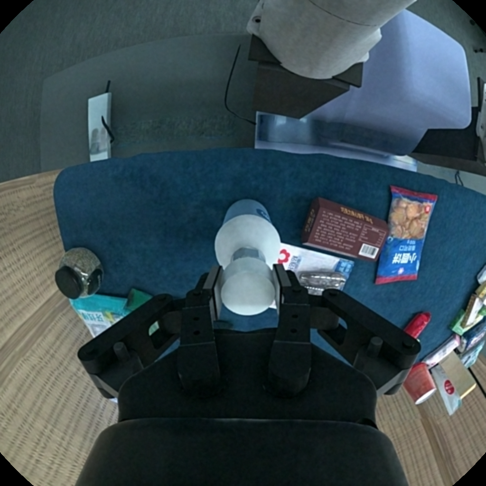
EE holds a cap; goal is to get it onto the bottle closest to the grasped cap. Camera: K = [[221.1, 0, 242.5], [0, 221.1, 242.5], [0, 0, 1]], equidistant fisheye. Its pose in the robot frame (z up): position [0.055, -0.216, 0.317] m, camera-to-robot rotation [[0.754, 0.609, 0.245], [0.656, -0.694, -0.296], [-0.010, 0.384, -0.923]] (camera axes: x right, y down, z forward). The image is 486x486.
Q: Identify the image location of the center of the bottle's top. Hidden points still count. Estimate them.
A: (248, 270)

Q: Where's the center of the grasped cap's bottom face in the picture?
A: (247, 280)

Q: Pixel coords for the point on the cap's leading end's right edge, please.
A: (273, 279)

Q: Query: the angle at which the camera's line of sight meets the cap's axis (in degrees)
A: 34 deg

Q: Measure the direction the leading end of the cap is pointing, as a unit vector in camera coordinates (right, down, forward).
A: [0.00, -0.41, 0.91]

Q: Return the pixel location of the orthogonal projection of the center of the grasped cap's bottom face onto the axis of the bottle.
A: (248, 291)

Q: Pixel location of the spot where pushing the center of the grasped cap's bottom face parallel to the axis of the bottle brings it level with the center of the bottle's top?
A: (247, 260)

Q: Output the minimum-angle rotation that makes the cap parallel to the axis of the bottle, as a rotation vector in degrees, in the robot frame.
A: [-1, -1, 0]

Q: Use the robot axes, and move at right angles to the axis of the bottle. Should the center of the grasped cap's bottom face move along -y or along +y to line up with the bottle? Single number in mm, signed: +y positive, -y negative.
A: -7

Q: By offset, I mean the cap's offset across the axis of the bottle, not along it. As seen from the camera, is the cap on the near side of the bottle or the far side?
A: near

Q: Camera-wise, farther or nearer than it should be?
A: Nearer

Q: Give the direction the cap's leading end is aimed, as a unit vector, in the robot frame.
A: [-0.02, 0.02, -1.00]

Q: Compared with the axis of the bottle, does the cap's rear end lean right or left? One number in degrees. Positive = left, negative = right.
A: 0

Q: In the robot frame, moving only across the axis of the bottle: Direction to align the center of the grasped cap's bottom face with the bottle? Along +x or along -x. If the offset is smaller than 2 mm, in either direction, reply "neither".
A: +x

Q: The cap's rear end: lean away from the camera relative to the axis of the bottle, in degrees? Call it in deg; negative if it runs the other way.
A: 2
